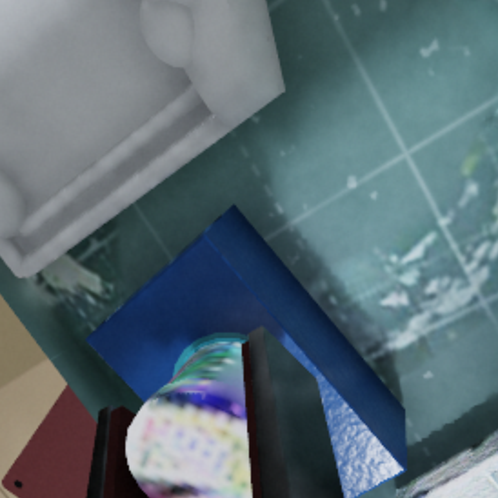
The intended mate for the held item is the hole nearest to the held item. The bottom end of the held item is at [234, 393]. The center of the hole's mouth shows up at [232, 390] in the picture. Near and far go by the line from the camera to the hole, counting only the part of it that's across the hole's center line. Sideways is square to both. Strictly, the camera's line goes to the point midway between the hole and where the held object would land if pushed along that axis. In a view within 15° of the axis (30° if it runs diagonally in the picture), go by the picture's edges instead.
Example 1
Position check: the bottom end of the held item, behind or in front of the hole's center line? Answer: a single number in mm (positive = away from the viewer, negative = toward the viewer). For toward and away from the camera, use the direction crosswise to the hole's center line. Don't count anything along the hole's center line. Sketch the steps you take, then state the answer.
Leading end at [234, 393], hole at [232, 390]
Gap along the axis ≈ 17.9 mm
Pushed straight in, it lands at [248, 362]
Its miss has a component of 31.9 px toward the viewer
Scale that way ≈ 3.21 px/mm
Offset = 31.9 / 3.21 = 9.9 mm
Answer: -9.9

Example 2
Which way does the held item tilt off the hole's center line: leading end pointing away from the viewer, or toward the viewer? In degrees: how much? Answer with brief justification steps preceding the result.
If it were straight, the held item would be seen about 31° from end-on
It's seen about 32° from end-on
Its back end leans 32 - 31 = 1° away from the viewer, so its leading end points toward the viewer
Answer: Toward, 1°

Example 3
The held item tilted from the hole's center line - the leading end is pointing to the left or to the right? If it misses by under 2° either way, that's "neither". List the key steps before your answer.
Leading end at [234, 393]
30 mm back along its center line: [200, 462]
If it were straight, that would be at [203, 461]
The difference has a component of 1.6 px to the left
At about 4.87 px/mm, that's 1.6 / 4.87 = 0.3 mm
Its back end leans asin(0.3 / 30) = 1° that way, so its leading end points to the right
Answer: neither

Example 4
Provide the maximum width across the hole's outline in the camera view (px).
114 px

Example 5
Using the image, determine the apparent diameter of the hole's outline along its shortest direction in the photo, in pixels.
98 px

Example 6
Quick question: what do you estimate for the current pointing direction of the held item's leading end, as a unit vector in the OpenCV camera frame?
[0.23, -0.47, 0.85]

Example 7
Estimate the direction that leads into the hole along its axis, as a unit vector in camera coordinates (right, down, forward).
[0.22, -0.46, 0.86]

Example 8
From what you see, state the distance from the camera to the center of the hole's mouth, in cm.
18.0 cm

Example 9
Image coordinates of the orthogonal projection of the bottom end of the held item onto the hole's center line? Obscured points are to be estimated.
[217, 423]
